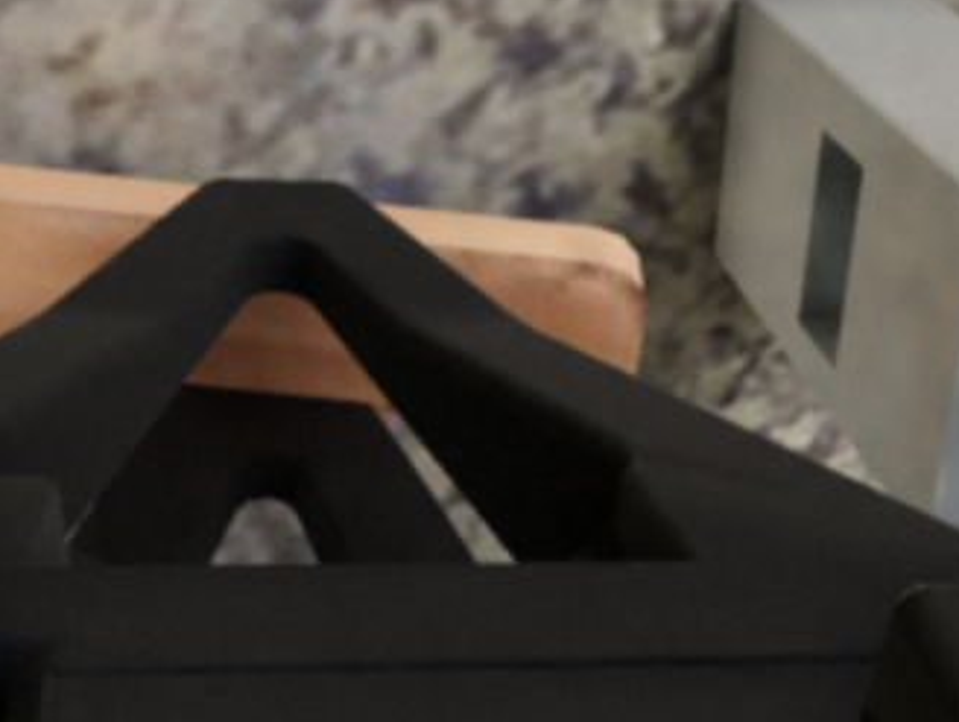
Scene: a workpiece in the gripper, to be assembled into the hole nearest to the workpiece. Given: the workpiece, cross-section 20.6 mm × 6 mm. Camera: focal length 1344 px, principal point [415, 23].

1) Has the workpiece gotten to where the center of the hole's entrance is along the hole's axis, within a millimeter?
no
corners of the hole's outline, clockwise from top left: [822, 128], [863, 168], [834, 370], [797, 321]

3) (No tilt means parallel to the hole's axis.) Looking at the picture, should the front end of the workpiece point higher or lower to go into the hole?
higher

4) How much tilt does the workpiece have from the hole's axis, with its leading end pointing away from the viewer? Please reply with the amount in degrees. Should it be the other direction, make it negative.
-7.9
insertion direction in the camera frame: [0.99, -0.06, 0.16]
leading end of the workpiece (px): [635, 340]
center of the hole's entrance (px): [828, 249]
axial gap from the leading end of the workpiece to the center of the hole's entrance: 22.5 mm
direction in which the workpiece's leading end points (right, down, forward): [0.99, 0.10, -0.02]
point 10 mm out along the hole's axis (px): [736, 258]

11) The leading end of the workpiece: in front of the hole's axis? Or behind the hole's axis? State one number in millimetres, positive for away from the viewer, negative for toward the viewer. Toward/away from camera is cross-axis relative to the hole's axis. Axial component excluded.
-2.8

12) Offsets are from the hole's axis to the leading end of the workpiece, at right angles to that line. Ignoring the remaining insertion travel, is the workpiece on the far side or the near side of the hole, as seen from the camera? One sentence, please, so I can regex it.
It is on the near side.
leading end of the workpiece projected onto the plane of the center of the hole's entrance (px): [852, 317]
